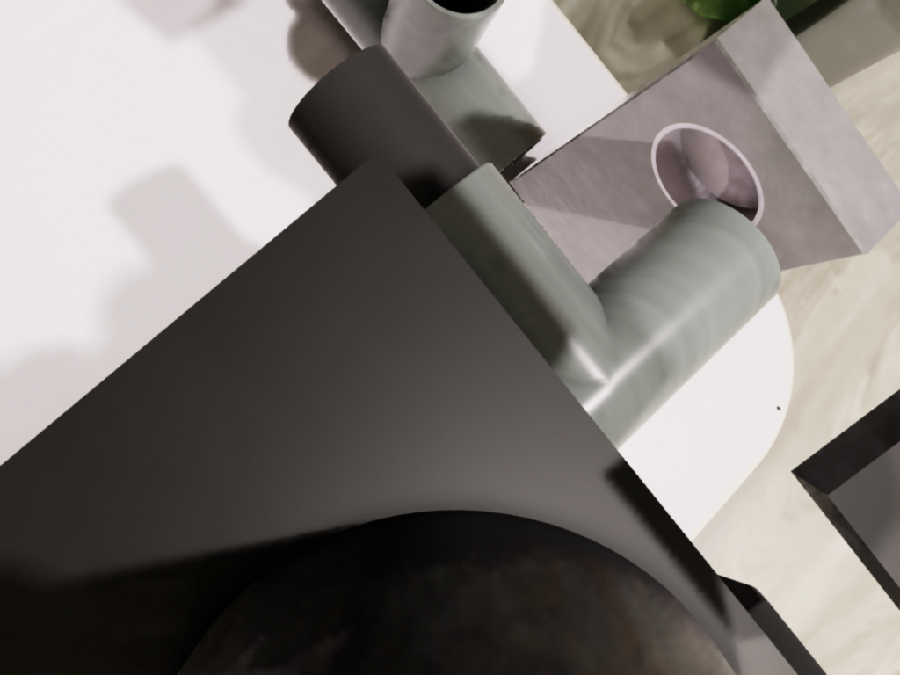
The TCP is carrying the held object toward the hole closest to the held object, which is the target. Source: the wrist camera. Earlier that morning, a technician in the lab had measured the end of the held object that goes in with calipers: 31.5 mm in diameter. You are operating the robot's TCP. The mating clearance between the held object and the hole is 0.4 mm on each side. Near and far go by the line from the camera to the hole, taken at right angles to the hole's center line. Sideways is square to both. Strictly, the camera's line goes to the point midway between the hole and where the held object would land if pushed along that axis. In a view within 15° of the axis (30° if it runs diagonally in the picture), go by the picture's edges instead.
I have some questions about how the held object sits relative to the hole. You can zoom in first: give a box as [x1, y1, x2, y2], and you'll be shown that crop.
[450, 30, 900, 480]
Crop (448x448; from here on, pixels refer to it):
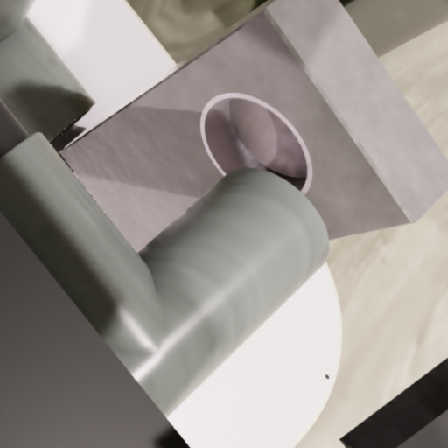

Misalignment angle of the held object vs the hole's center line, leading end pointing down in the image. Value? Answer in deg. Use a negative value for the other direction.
1

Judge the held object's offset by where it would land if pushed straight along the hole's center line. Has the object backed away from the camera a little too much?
No

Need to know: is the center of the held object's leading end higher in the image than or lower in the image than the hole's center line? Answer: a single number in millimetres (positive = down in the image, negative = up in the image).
16

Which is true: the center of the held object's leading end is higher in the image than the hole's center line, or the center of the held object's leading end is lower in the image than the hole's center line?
Lower

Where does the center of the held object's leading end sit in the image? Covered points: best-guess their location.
x=273, y=220

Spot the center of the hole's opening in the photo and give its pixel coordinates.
x=253, y=150

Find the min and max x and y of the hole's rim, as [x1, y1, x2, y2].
[204, 97, 307, 200]

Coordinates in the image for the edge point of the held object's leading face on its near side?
x=305, y=194

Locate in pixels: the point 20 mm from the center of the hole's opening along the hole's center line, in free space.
x=204, y=195

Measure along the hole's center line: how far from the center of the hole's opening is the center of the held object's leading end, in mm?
19 mm

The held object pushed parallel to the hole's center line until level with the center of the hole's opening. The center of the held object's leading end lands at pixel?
x=321, y=174
